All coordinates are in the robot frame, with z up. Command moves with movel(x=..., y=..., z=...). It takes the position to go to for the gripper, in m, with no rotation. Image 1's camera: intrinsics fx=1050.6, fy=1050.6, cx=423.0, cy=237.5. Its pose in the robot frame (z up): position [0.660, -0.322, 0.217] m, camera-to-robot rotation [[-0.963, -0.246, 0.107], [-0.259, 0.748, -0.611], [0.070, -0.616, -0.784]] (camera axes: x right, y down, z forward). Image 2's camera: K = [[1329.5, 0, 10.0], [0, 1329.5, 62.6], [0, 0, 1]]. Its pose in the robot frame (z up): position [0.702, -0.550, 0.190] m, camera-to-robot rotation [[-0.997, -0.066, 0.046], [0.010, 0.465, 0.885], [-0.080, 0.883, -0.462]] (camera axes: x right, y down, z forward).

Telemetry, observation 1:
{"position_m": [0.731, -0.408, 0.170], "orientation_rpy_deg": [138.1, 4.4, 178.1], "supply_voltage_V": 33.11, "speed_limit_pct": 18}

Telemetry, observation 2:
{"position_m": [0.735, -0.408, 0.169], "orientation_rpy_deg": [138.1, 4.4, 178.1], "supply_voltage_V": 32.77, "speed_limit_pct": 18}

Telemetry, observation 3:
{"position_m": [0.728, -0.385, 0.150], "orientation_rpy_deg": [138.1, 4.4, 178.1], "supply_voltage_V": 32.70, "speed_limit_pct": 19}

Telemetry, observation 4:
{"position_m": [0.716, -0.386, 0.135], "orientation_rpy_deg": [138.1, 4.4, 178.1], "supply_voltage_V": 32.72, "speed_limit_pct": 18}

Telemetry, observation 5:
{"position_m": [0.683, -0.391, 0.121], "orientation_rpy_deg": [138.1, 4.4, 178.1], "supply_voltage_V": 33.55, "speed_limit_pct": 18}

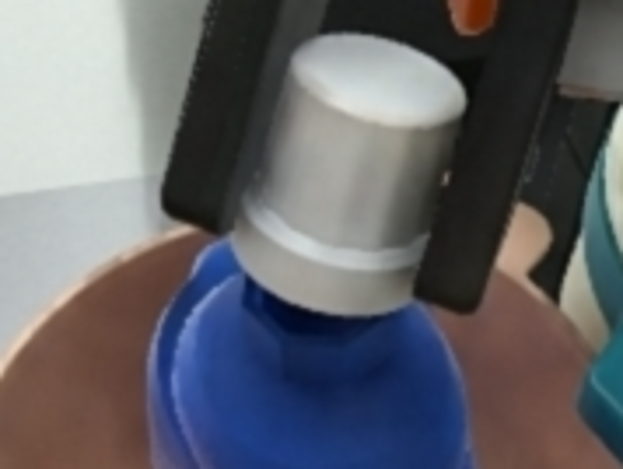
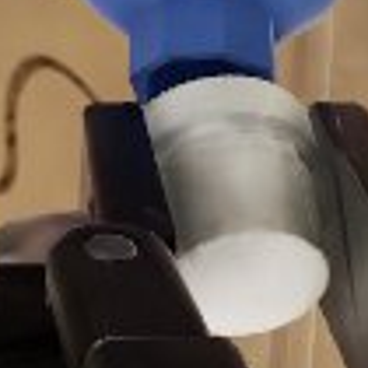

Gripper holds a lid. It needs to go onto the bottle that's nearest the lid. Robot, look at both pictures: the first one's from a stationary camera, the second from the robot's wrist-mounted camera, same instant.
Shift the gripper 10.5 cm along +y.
movel(x=0.683, y=-0.286, z=0.121)
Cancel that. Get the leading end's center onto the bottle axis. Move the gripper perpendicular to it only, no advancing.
movel(x=0.685, y=-0.391, z=0.121)
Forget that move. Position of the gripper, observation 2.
[0.735, -0.408, 0.169]
